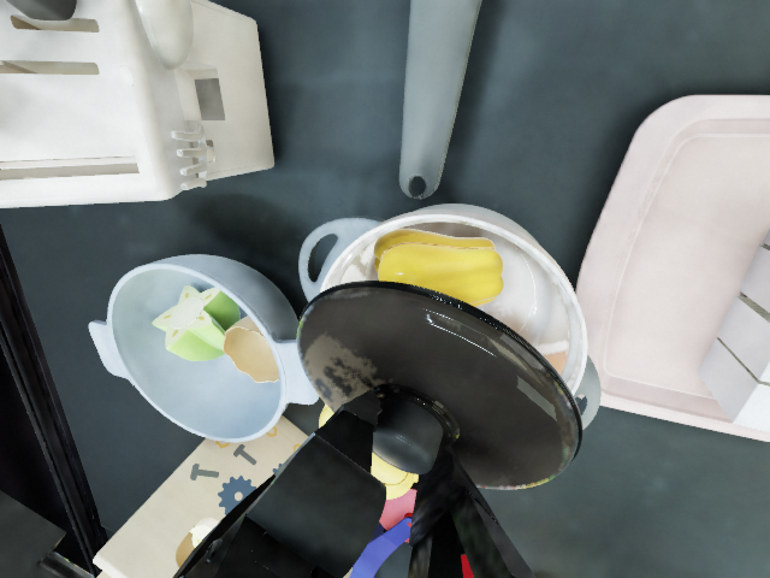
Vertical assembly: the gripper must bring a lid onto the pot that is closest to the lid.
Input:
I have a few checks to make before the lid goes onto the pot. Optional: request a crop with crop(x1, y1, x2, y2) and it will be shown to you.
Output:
crop(240, 128, 690, 578)
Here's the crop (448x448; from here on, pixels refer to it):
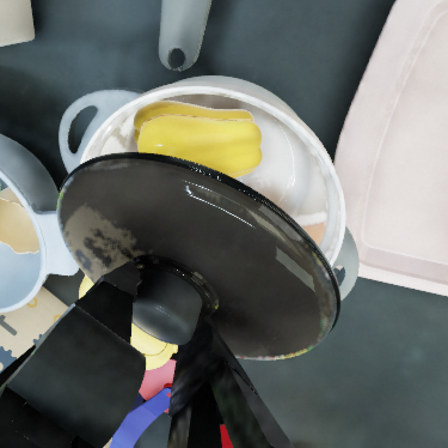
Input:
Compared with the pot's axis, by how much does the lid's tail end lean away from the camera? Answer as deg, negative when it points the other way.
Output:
+19.6
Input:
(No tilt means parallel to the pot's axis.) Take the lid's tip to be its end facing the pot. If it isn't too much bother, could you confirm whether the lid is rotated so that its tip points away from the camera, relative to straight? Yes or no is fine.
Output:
No
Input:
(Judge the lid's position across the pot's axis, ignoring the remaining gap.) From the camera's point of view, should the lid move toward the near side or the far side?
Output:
Toward the near side.
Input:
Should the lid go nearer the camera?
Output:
Yes
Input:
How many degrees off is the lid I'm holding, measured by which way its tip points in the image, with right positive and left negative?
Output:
6.4°
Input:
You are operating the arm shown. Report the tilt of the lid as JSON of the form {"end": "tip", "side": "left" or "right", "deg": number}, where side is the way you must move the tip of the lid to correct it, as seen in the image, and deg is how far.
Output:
{"end": "tip", "side": "left", "deg": 6.4}
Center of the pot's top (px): (197, 218)
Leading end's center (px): (182, 261)
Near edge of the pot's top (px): (237, 90)
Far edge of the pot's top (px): (168, 311)
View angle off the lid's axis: 59.4°
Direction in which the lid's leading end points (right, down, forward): [0.43, -0.62, 0.65]
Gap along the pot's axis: 19.8 mm
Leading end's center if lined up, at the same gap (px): (189, 245)
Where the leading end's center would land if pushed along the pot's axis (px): (190, 234)
